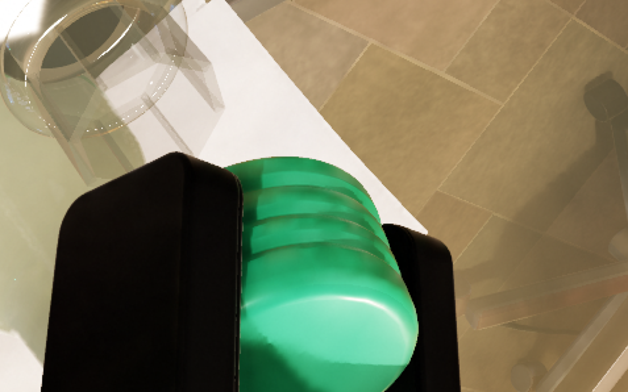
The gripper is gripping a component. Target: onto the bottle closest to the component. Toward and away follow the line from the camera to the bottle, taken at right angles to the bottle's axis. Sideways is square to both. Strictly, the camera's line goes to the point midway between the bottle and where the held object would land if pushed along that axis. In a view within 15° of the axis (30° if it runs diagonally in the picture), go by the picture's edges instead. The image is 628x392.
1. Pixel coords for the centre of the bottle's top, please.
x=149, y=124

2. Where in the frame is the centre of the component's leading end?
x=254, y=237

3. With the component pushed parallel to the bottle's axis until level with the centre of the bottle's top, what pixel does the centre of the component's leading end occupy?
x=159, y=114

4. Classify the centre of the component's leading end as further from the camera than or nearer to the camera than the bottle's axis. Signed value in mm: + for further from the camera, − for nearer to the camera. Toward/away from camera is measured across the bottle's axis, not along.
-0.3

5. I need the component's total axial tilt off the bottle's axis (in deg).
17°
